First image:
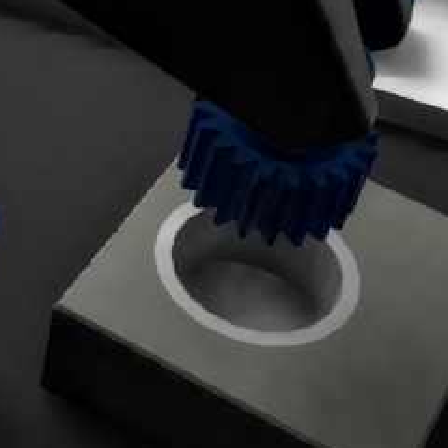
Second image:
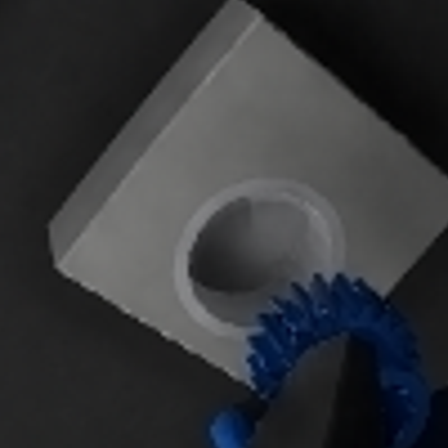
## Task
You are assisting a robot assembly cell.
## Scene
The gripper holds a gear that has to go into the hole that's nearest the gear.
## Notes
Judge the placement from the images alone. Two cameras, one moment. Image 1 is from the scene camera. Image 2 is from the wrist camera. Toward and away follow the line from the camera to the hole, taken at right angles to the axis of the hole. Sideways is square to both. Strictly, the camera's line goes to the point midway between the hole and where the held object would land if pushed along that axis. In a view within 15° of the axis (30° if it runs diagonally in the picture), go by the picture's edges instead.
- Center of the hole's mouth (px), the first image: (257, 264)
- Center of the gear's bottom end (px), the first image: (265, 179)
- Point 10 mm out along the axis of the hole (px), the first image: (273, 212)
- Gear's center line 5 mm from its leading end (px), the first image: (275, 150)
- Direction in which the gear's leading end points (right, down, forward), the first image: [-0.14, 0.72, 0.68]
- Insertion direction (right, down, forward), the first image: [-0.11, 0.74, 0.67]
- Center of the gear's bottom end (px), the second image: (319, 343)
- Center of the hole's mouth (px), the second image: (261, 261)
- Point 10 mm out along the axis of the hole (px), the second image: (279, 290)
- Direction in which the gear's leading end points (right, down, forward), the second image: [-0.37, -0.46, 0.81]
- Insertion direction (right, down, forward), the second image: [-0.34, -0.49, 0.80]
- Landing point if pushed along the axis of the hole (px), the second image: (280, 283)
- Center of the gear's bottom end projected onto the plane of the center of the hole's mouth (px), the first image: (234, 284)

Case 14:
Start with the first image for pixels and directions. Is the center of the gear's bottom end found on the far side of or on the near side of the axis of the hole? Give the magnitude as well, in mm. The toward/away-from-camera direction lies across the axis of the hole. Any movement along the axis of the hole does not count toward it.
Near side, 4.8 mm

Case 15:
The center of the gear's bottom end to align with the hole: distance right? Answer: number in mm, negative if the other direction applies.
2.2

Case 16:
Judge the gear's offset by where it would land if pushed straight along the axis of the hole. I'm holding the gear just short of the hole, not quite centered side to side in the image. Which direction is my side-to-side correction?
Rightward.
